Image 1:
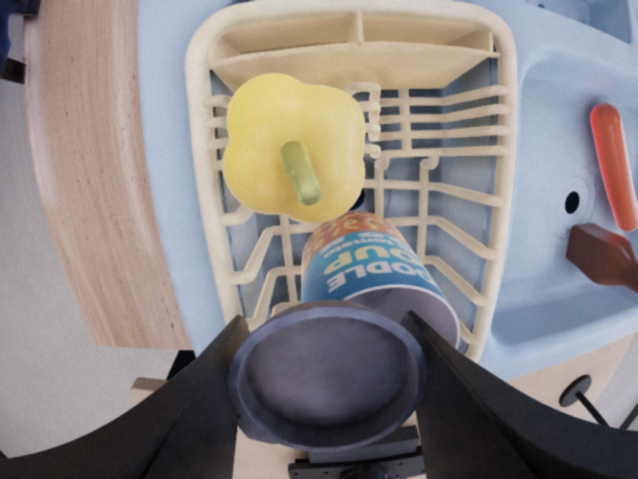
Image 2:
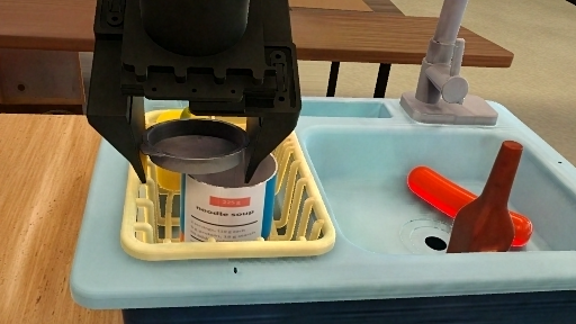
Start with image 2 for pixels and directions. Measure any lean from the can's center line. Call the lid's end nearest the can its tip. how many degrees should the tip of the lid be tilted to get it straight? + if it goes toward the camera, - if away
-6°
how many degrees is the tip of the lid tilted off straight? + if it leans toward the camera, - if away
+6°
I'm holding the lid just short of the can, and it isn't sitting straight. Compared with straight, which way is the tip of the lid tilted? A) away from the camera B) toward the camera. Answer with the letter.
B
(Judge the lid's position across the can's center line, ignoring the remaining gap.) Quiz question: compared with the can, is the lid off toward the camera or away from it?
Toward it
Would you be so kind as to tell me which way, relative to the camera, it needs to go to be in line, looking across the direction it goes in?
Away from the camera
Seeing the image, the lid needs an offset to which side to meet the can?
The right
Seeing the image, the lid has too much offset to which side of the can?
The left
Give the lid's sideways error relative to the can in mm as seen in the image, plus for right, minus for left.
-21.4 mm
